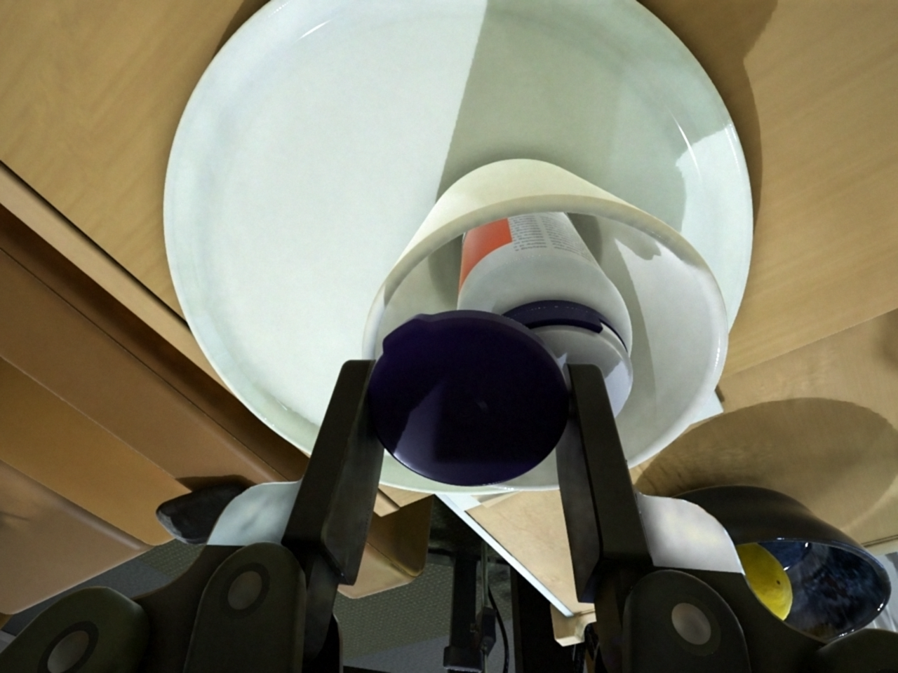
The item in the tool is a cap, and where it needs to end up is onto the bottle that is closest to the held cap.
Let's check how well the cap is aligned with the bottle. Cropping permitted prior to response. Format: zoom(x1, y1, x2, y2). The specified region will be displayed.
zoom(190, 70, 710, 590)
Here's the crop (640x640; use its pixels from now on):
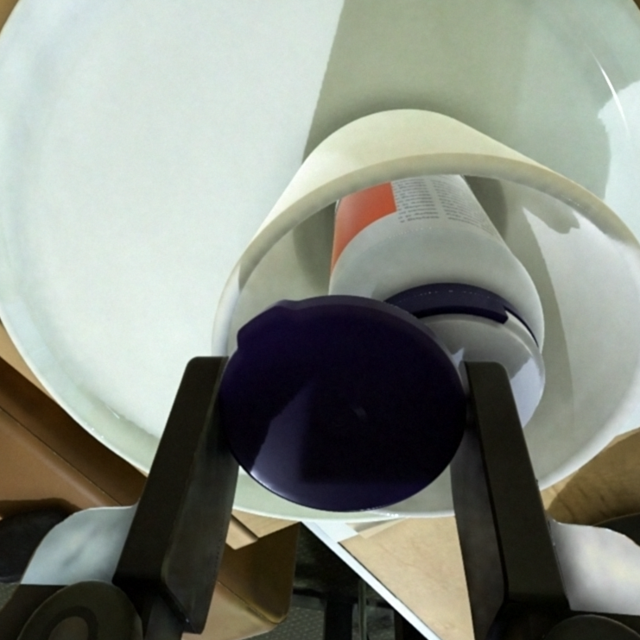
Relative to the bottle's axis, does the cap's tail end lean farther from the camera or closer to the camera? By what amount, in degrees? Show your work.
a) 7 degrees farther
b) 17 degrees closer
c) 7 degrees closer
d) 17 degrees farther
If it were straight, the cap would be seen about 41° from end-on
It's seen about 34° from end-on
Its tail end leans 41 - 34 = 7° closer to the camera, so its leading end points farther from the camera
Answer: c
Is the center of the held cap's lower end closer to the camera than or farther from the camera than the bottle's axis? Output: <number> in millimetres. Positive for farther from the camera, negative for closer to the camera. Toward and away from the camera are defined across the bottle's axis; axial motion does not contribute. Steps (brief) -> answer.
Leading end at (338, 402), bottle at (445, 398)
Gap along the axis ≈ 13.1 mm
Pushed straight on, it lands at (340, 355)
Its miss has a component of 52.3 px closer to the camera
Scale that way ≈ 4.24 px/mm
Offset = 52.3 / 4.24 = 12.3 mm
Answer: -12.3
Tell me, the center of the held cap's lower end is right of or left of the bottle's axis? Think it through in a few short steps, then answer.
Leading end at (338, 402), bottle at (445, 398)
Gap along the axis ≈ 13.1 mm
Pushed straight on, it lands at (340, 355)
Its miss has a component of 99.9 px left
Scale that way ≈ 5.41 px/mm
Offset = 99.9 / 5.41 = 18.5 mm
Answer: left
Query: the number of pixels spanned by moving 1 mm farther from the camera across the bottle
4.0
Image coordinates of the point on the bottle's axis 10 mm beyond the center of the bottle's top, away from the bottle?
(453, 436)
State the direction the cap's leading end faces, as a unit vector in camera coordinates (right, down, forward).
[0.08, -0.43, 0.90]
